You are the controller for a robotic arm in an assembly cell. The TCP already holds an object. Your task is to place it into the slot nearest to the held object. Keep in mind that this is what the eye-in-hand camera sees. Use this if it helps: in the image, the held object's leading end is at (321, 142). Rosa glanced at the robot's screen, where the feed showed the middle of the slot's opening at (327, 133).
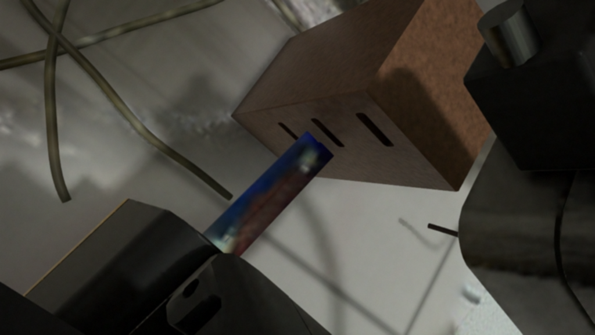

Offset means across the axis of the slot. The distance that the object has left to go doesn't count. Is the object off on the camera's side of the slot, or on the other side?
the other side
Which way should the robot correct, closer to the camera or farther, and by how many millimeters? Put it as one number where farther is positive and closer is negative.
-2 mm
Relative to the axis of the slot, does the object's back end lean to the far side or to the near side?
far side
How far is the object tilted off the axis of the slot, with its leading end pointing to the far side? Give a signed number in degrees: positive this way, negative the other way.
-11
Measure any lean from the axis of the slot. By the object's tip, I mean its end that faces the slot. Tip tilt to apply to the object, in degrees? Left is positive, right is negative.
+10°
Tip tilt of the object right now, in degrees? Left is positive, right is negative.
-10°
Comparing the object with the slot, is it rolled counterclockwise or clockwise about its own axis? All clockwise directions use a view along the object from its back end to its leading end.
counterclockwise
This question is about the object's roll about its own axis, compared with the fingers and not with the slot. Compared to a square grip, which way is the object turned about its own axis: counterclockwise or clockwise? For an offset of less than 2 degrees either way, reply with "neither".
counterclockwise
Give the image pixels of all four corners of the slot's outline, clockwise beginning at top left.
(309, 118), (316, 117), (346, 147), (338, 147)
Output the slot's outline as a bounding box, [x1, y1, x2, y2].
[309, 117, 346, 147]
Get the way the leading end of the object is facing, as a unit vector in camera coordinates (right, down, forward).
[0.69, -0.72, 0.08]
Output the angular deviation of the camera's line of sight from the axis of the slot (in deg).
68 degrees
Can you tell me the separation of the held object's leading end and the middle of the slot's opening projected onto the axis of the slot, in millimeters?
3 mm
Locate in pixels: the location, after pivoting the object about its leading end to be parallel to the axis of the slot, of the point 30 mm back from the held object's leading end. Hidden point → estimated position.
(263, 228)
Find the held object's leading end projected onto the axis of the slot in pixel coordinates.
(322, 140)
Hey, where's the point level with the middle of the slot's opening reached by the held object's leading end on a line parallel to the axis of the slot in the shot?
(326, 134)
